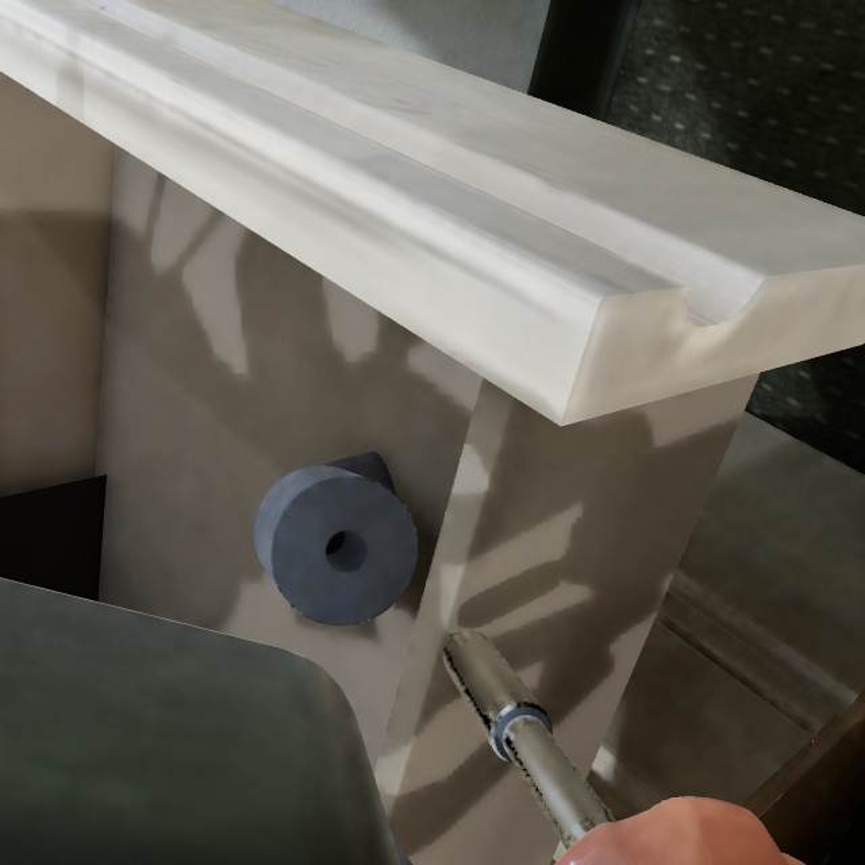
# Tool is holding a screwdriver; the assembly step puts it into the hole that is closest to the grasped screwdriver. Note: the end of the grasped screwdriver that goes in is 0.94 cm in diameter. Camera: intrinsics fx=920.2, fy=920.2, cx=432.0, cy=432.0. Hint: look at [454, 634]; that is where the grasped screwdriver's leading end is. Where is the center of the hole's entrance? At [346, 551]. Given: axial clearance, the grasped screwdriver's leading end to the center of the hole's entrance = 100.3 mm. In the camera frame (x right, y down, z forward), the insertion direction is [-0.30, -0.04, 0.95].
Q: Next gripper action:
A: Tilt the screwdriver's tail end 6° to the right and 3° toward the top of the picture, pivoting on its leading end. Then guide it straight in.
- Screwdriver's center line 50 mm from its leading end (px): [530, 746]
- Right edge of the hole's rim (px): [367, 550]
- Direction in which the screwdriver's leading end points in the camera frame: [-0.19, -0.10, 0.98]
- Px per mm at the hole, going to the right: 3.3
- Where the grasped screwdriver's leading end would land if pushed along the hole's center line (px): [345, 551]
